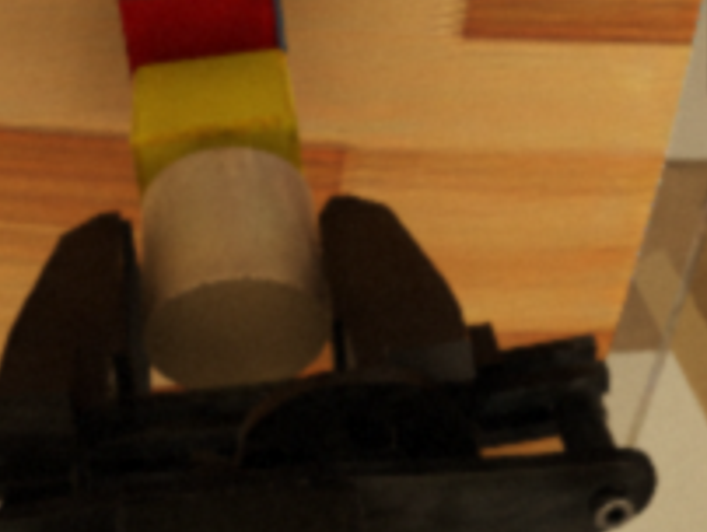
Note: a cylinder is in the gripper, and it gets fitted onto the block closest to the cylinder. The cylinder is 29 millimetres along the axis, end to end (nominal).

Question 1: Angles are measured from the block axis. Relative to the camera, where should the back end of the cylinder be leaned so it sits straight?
Toward the camera
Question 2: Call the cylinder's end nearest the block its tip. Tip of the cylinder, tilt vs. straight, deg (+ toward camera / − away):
12.8°
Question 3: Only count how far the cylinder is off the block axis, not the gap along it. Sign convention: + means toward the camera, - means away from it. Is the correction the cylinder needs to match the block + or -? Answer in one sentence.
The correction is -.
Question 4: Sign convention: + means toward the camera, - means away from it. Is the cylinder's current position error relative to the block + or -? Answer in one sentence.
The error is +.
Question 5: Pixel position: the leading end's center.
(227, 208)
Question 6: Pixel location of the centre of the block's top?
(224, 200)
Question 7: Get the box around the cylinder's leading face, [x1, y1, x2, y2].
[142, 145, 313, 265]
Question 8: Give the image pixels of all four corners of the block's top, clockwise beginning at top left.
(129, 141), (296, 117), (313, 256), (156, 277)
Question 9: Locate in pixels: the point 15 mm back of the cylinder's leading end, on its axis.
(232, 273)
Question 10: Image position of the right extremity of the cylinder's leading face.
(313, 201)
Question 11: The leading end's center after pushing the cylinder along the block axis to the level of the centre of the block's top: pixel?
(226, 187)
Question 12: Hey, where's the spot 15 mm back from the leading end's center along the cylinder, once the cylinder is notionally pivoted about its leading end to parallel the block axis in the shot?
(231, 257)
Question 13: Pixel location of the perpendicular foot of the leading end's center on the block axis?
(225, 221)
